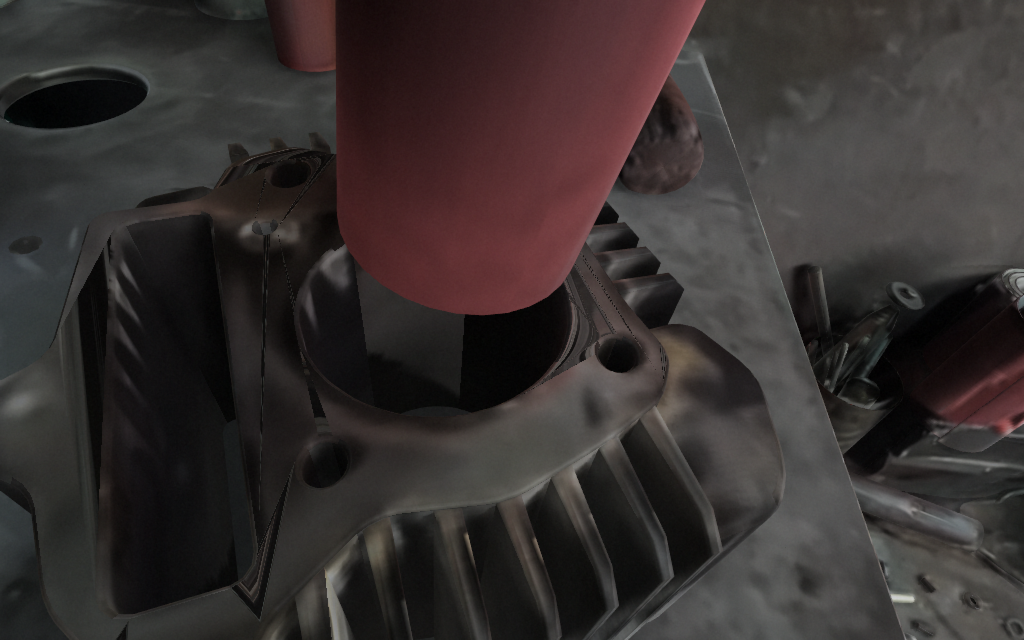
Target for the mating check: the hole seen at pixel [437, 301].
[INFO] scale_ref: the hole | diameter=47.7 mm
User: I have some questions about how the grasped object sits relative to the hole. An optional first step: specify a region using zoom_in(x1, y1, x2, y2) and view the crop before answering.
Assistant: zoom_in(100, 0, 730, 630)
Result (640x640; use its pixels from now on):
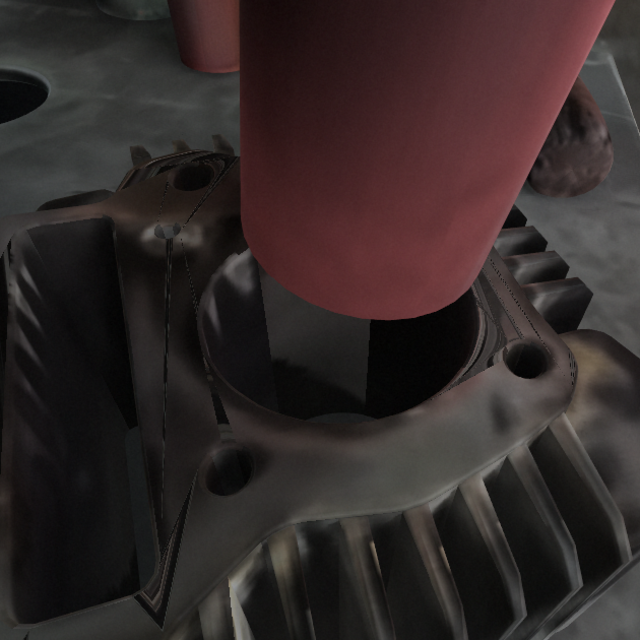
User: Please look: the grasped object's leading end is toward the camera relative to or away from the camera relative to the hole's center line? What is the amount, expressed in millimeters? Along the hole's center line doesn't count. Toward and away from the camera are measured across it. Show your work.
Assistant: Lower end at (367, 223), hole at (343, 305)
Gap along the axis ≈ 5.6 mm
Pushed straight in, it lands at (366, 246)
Its miss has a component of 60.4 px away from the camera
Scale that way ≈ 3.67 px/mm
Offset = 60.4 / 3.67 = 16.5 mm
Answer: away, 16.5 mm
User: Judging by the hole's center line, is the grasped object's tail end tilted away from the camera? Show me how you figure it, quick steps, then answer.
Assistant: If it were straight, the grasped object would be seen about 52° from end-on
It's seen about 48° from end-on
Its tail end leans 52 - 48 = 4° toward the camera, so its lower end points away from the camera
Answer: no
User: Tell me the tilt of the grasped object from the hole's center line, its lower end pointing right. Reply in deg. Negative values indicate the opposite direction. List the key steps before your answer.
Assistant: Lower end at (367, 223)
30 mm back along its center line: (402, 76)
If it were straight, that would be at (375, 65)
The difference has a component of 27.6 px right
At about 6.66 px/mm, that's 27.6 / 6.66 = 4.1 mm
Its tail end leans asin(4.1 / 30) = 8° that way, so its lower end points left
Answer: -8
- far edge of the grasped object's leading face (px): (369, 149)
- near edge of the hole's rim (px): (337, 422)
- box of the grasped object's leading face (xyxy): [241, 146, 482, 319]
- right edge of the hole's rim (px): (476, 310)
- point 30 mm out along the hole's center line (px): (344, 156)
